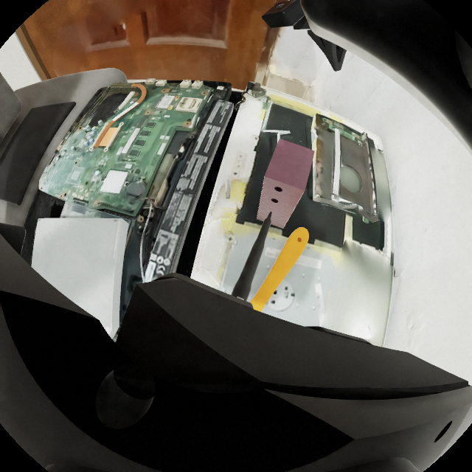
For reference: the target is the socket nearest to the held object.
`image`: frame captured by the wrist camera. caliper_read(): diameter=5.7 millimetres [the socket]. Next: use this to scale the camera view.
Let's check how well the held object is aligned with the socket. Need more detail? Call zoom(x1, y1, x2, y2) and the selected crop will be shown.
zoom(220, 170, 320, 270)
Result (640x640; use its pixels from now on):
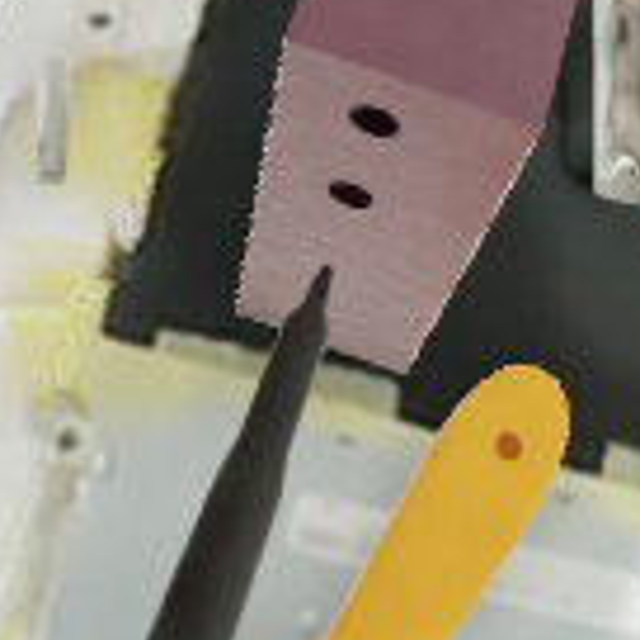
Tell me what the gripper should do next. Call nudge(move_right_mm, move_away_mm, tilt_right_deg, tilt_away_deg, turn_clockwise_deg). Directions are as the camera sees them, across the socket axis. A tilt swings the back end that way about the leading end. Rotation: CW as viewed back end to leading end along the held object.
nudge(-0.4, 4.0, 0, 4, 0)
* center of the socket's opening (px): (374, 121)
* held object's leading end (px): (327, 268)
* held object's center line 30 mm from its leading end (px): (226, 545)
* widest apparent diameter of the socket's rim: 53 px
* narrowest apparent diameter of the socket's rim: 28 px
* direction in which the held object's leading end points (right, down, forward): [0.36, -0.87, 0.34]
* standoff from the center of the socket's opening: 20 mm
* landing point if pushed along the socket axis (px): (384, 104)
